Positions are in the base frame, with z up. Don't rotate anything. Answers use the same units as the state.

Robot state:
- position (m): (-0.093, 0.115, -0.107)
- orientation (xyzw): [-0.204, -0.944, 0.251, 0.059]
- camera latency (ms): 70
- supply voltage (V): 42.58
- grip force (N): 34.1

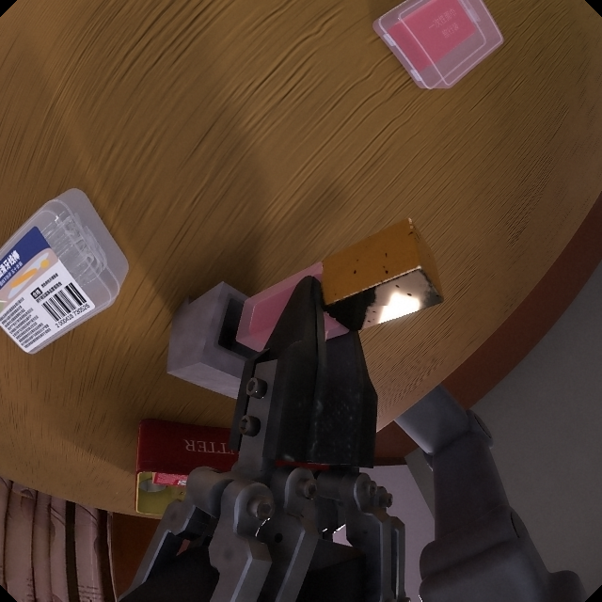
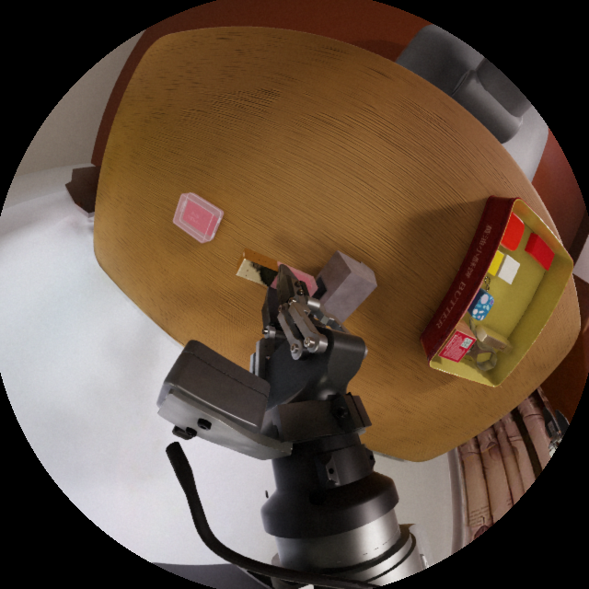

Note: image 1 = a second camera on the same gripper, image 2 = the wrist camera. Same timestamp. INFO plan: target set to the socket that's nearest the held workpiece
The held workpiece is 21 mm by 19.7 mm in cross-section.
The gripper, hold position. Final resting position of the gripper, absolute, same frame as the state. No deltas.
(-0.093, 0.115, -0.107)
